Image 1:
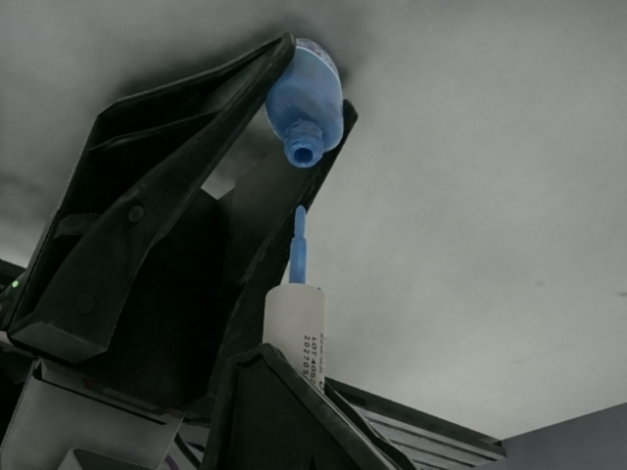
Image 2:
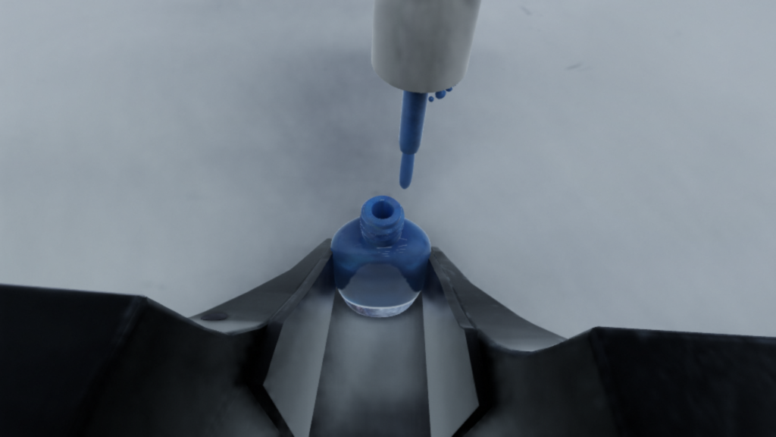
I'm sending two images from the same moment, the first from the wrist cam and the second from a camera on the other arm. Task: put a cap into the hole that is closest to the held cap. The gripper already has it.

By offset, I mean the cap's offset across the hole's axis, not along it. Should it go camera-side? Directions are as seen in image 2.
No.
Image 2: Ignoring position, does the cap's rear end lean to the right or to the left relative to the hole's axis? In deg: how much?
0.1 degrees left
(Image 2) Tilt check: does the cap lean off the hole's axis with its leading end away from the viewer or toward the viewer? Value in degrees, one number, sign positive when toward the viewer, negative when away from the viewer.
-1.4
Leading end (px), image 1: [300, 206]
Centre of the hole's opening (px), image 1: [303, 155]
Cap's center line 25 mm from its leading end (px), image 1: [297, 272]
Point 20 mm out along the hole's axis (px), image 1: [302, 200]
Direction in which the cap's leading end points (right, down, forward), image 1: [0.02, -0.77, 0.63]
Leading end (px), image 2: [404, 187]
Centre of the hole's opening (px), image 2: [382, 209]
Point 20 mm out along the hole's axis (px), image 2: [385, 159]
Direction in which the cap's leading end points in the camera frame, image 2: [-0.04, 0.57, 0.82]
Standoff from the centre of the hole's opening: 16 mm
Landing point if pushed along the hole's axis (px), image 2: [399, 225]
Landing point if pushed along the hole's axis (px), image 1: [301, 171]
